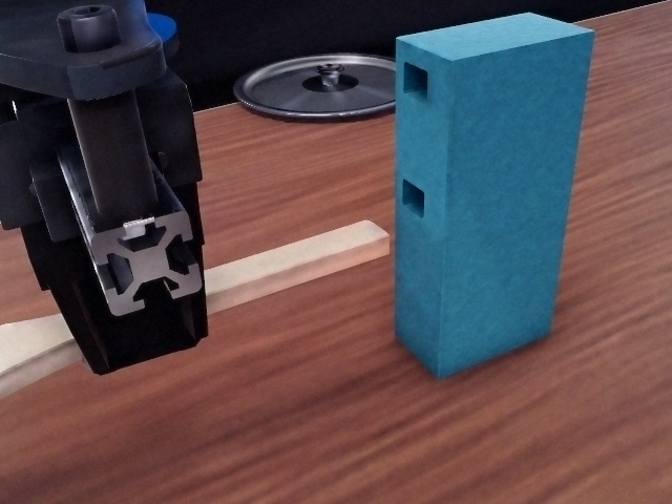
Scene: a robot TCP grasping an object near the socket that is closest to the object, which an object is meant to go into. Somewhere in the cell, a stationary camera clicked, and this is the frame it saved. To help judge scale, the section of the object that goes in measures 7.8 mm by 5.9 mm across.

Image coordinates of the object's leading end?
(381, 236)
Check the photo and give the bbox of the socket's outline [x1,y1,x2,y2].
[402, 179, 424, 217]
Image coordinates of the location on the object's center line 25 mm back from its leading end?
(277, 269)
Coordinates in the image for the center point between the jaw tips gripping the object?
(135, 328)
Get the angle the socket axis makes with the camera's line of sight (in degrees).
61
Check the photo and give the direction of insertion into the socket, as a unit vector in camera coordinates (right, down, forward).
[0.88, -0.27, 0.38]
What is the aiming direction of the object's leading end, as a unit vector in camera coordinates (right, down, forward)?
[0.88, -0.28, 0.37]
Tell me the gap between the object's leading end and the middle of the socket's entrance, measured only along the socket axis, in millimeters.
9.9
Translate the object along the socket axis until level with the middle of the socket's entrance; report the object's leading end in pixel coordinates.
(419, 224)
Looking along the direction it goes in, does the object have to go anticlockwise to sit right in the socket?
Yes
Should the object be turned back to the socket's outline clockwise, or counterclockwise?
counterclockwise
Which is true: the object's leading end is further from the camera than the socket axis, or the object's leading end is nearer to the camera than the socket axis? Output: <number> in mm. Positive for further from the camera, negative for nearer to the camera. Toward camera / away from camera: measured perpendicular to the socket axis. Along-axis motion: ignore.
0.7
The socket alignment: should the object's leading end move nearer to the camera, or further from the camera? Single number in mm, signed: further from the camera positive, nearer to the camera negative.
-0.7
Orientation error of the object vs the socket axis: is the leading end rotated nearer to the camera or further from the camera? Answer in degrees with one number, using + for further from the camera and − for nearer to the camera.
0
